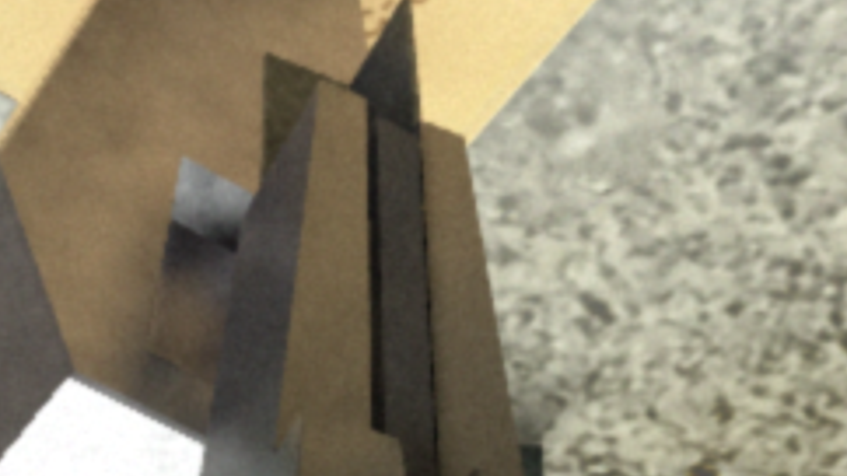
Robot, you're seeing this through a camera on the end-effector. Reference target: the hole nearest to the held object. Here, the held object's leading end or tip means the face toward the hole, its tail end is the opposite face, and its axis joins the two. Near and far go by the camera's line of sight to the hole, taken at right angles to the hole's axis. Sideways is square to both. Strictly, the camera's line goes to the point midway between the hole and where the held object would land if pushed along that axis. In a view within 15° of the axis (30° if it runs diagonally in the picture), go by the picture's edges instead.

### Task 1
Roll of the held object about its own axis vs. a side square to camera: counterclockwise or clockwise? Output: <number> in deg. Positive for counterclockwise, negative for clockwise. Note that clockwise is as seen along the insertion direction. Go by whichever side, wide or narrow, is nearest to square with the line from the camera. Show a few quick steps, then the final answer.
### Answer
Across its leading end, its midline runs from [261, 135] to [356, 172]
Square to the camera, that would run from [263, 126] to [354, 180]
So it's rolled about 18° counterclockwise
Answer: +18
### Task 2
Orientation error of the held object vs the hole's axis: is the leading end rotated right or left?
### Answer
right
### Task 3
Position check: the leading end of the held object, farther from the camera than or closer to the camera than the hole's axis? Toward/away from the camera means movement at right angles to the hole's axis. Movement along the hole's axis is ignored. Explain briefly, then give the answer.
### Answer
Leading end at [309, 153], hole at [218, 274]
Gap along the axis ≈ 11.5 mm
Pushed straight in, it lands at [240, 234]
Its miss has a component of 44.4 px farther from the camera
Scale that way ≈ 6.52 px/mm
Offset = 44.4 / 6.52 = 6.8 mm
Answer: farther
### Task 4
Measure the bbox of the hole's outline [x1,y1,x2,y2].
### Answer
[146, 155, 281, 407]
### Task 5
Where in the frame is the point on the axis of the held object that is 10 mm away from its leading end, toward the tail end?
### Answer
[359, 68]
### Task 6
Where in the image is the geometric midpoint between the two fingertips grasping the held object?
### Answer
[352, 183]
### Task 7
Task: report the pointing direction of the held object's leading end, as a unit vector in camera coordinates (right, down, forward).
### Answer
[-0.45, 0.76, 0.47]
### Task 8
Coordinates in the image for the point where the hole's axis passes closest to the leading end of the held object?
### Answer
[289, 192]
